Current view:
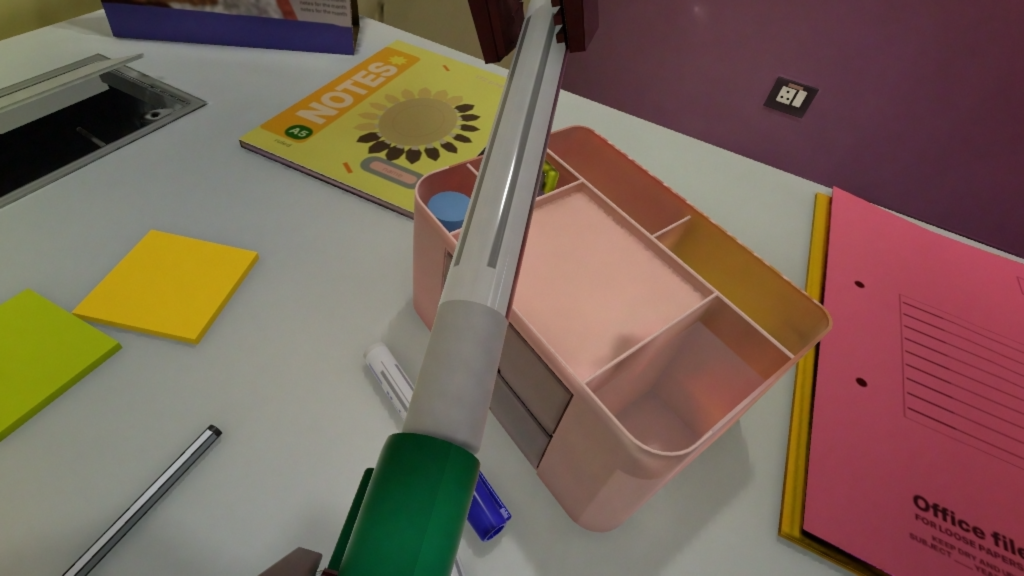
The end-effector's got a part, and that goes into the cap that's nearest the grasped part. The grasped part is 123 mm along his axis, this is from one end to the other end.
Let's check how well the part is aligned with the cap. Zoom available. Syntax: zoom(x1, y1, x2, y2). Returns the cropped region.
zoom(310, 210, 600, 500)
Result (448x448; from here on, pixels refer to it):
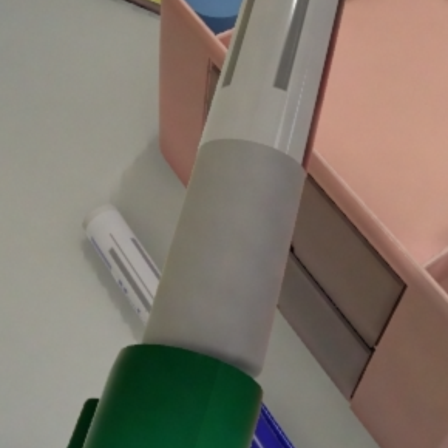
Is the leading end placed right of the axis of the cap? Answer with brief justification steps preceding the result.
Leading end at (200, 364), cap at (190, 376)
Gap along the axis ≈ 1.5 mm
Pushed straight in, it lands at (195, 378)
Its miss has a component of 5.8 px right
Scale that way ≈ 9.49 px/mm
Offset = 5.8 / 9.49 = 0.6 mm
=> Yes
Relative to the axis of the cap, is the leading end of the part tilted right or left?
Right
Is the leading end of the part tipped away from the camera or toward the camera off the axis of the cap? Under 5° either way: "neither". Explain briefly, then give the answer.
Leading end at (200, 364)
30 mm back along its center line: (262, 124)
If it were straight, that would be at (269, 141)
The difference has a component of 16.6 px toward the camera
At about 4.44 px/mm, that's 16.6 / 4.44 = 3.7 mm
Its back end leans asin(3.7 / 30) = 7° that way, so its leading end points away from the camera
=> Away
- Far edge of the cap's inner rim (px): (184, 395)
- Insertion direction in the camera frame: [-0.21, 0.78, -0.59]
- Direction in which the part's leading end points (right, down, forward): [-0.19, 0.85, -0.48]
